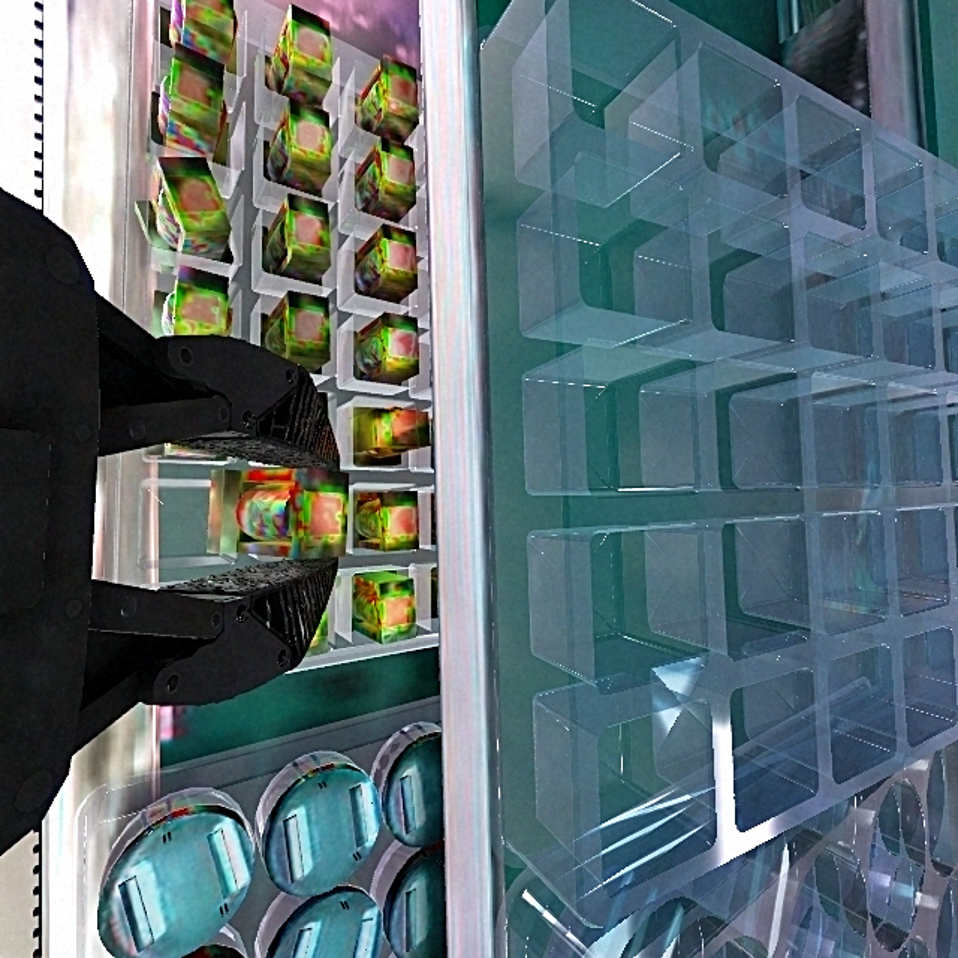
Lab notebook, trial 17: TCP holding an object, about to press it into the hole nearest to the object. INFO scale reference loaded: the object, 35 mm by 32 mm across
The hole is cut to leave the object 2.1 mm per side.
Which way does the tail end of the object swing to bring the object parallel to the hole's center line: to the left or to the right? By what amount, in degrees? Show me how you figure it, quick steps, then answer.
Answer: Leading end at (243, 511)
50 mm back along its center line: (323, 513)
If it were straight, that would be at (271, 512)
The difference has a component of 55.3 px to the right
At about 2.89 px/mm, that's 55.3 / 2.89 = 19.1 mm
Its tail end leans asin(19.1 / 50) = 22° that way, so its leading end points to the left
So: Left, 22 degrees
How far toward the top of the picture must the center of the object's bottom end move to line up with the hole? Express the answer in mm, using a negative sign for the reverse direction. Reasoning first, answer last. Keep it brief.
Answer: Leading end at (243, 511), hole at (190, 523)
Gap along the axis ≈ 36.0 mm
Pushed straight in, it lands at (229, 511)
Its miss has a component of 11.7 px toward the top of the picture
Scale that way ≈ 2.14 px/mm
Offset = 11.7 / 2.14 = 5.5 mm
So: -5.5
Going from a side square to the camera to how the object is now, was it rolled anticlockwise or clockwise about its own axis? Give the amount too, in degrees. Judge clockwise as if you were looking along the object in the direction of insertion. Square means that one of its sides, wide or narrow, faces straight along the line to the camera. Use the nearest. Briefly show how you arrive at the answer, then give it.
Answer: Across its leading end, its midline runs from (241, 542) to (245, 480)
Square to the camera, that would run from (241, 542) to (245, 480)
So it's rolled about 0°
So: 0 degrees
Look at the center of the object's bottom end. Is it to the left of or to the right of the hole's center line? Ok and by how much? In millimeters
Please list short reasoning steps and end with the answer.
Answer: Leading end at (243, 511), hole at (190, 523)
Gap along the axis ≈ 36.0 mm
Pushed straight in, it lands at (229, 511)
Its miss has a component of 38.6 px to the right
Scale that way ≈ 2.39 px/mm
Offset = 38.6 / 2.39 = 16.2 mm
So: Right, 16.2 mm
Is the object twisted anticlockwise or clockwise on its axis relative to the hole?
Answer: Clockwise
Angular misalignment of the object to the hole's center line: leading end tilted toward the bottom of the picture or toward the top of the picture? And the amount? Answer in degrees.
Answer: Up, 1 degree
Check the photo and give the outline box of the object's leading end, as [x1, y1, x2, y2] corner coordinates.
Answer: [205, 478, 277, 543]
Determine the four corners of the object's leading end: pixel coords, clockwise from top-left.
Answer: (209, 478), (277, 483), (274, 541), (205, 543)
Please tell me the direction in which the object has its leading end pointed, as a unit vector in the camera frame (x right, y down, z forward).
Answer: [-0.84, 0.02, 0.55]
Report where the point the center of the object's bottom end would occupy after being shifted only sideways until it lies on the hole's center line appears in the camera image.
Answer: (199, 525)
